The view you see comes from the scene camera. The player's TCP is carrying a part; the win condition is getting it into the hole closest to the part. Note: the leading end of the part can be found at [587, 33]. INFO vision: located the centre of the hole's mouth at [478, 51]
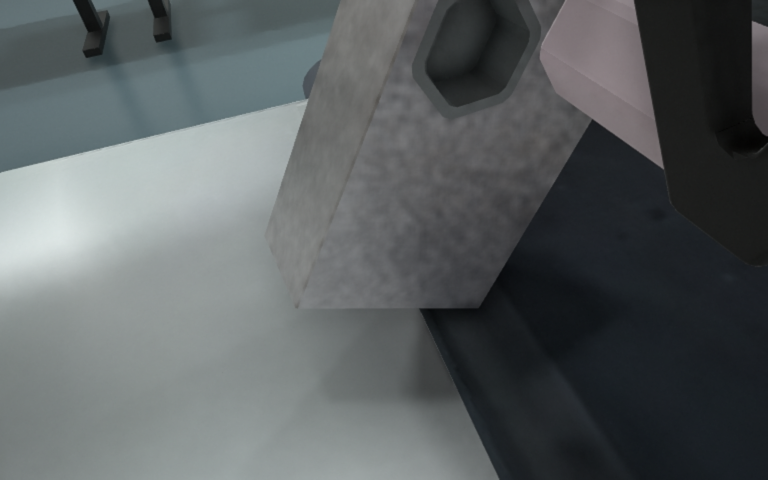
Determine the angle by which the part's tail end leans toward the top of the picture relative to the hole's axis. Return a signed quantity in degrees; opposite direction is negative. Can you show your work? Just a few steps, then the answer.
Leading end at [587, 33]
10 mm back along its center line: [626, 55]
If it were straight, that would be at [627, 53]
The difference has a component of 2.2 px toward the bottom of the picture
At about 6.7 px/mm, that's 2.2 / 6.7 = 0.3 mm
Its tail end leans asin(0.3 / 10) = 2° that way, so its leading end points toward the top of the picture
Answer: -2

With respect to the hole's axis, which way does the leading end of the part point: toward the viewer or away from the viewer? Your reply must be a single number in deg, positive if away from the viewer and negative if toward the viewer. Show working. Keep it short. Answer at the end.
If it were straight, the part would be seen about 47° from end-on
It's seen about 48° from end-on
Its tail end leans 48 - 47 = 1° away from the viewer, so its leading end points toward the viewer
Answer: -1

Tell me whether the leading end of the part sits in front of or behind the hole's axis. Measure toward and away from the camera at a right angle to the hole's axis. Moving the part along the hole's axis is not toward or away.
behind

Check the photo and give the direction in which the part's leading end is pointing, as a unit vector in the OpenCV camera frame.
[-0.40, -0.62, 0.68]

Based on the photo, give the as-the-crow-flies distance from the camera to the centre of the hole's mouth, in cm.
12.5 cm

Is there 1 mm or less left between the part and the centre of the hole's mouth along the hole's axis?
no

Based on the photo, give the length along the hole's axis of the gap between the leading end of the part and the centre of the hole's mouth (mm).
21.6 mm
